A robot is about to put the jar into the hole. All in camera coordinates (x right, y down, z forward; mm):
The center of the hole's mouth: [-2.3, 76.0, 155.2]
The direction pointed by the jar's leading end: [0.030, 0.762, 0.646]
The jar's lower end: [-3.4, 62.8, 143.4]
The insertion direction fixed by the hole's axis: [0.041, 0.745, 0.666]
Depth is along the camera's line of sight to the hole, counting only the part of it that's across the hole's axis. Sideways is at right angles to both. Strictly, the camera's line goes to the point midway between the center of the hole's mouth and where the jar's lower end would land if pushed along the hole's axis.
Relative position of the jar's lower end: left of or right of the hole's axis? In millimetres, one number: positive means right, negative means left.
-0.4
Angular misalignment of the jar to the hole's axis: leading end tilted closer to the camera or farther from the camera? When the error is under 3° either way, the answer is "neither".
neither
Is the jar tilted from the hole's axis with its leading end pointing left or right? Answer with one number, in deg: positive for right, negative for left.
-1
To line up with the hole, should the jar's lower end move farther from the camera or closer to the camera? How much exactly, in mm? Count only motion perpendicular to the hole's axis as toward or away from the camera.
closer, 0.1 mm
